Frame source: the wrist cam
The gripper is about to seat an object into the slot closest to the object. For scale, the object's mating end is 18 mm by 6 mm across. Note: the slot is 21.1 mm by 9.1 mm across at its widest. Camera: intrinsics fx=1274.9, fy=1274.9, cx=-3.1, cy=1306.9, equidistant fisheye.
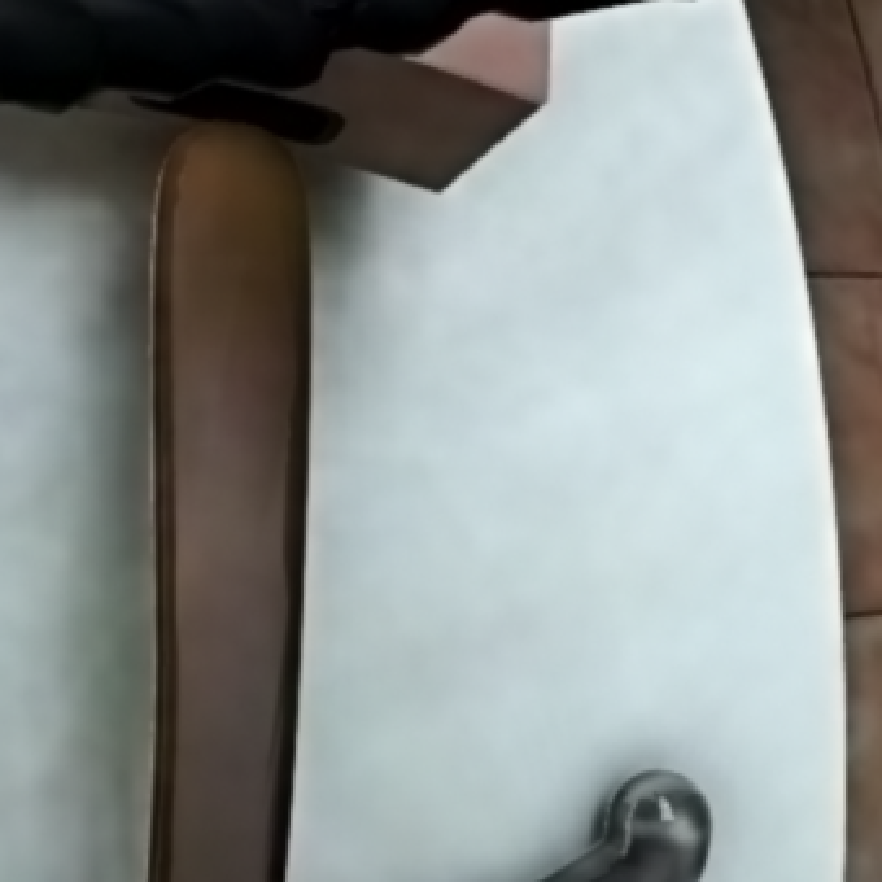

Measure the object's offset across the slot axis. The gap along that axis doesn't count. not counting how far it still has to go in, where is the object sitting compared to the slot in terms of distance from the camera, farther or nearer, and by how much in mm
farther, 3.5 mm

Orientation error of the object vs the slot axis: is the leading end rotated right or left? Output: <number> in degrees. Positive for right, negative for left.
-4

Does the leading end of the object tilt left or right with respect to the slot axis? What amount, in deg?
left, 4°

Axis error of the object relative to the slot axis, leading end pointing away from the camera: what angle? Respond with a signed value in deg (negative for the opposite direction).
1
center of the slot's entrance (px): [236, 107]
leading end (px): [235, 126]
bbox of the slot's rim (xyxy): [145, 75, 329, 138]
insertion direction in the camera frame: [0.12, -0.91, -0.41]
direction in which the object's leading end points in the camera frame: [0.05, -0.92, -0.39]
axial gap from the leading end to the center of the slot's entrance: 1.0 mm
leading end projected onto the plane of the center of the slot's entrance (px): [236, 120]
